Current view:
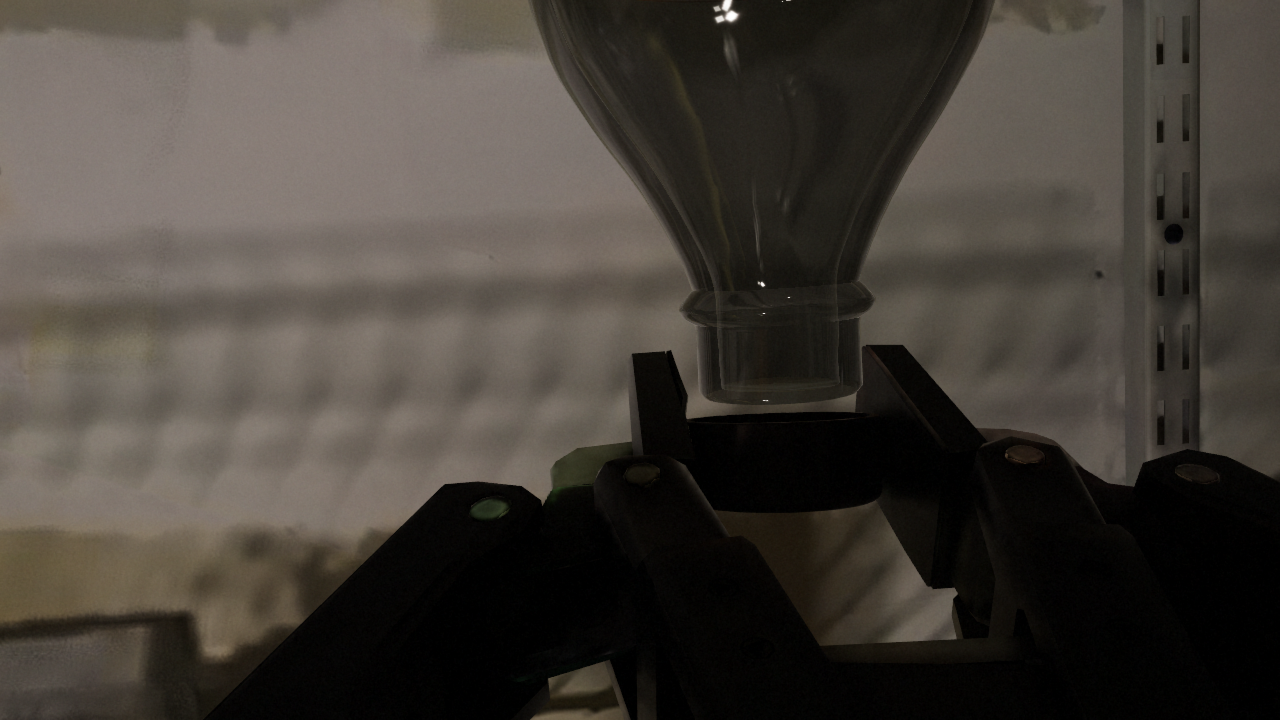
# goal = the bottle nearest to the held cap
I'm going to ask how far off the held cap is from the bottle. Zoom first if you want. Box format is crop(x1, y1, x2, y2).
crop(610, 210, 940, 540)
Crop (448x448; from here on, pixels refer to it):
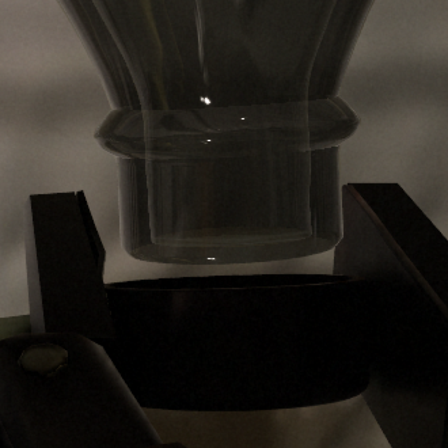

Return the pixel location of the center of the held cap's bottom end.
(230, 281)

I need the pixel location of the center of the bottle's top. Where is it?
(229, 250)

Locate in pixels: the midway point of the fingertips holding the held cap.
(210, 261)

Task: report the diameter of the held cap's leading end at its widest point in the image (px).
270 px

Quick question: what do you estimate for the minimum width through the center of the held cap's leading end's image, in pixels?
14 px

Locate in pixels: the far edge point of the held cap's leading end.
(230, 274)

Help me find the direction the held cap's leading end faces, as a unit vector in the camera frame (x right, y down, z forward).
[-0.04, -1.00, 0.01]

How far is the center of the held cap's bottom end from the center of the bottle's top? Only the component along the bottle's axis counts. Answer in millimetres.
4 mm

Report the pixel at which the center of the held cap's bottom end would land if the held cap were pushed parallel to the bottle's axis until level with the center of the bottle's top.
(229, 249)

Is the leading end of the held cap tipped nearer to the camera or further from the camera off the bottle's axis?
further

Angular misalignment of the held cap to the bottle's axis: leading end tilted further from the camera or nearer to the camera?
further

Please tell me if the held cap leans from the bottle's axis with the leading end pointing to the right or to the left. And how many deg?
0°
